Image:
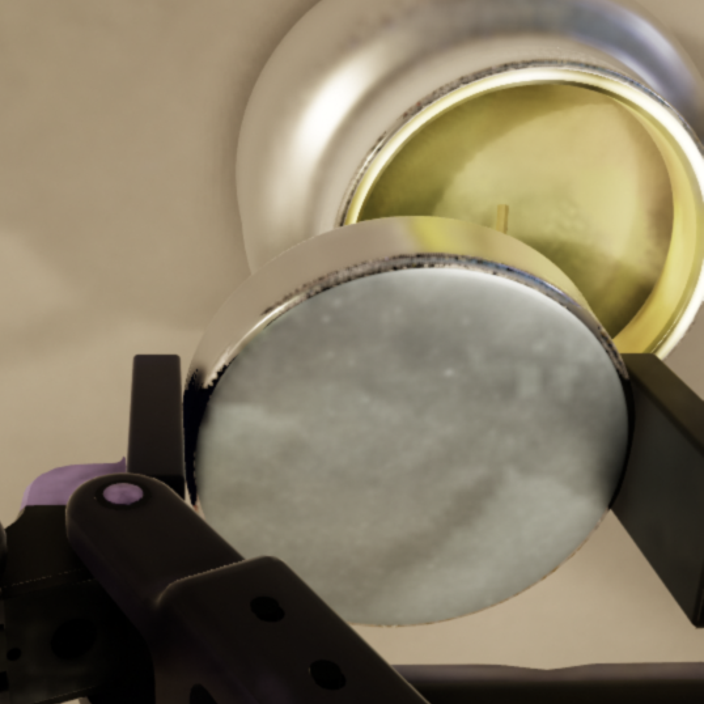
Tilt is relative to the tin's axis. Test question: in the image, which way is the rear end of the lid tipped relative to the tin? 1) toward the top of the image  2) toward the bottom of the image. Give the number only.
2
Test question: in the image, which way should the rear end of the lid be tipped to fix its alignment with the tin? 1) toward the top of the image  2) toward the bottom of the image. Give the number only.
1
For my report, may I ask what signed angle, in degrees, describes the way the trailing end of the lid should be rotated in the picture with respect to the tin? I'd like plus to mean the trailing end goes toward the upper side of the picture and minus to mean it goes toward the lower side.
+6°
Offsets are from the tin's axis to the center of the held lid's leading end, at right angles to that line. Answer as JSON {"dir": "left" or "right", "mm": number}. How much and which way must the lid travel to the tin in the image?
{"dir": "right", "mm": 19.7}
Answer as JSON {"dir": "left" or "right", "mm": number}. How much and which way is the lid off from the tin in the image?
{"dir": "left", "mm": 19.7}
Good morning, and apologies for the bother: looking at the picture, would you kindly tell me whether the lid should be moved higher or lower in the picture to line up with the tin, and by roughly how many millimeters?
Higher, by 21.7 mm
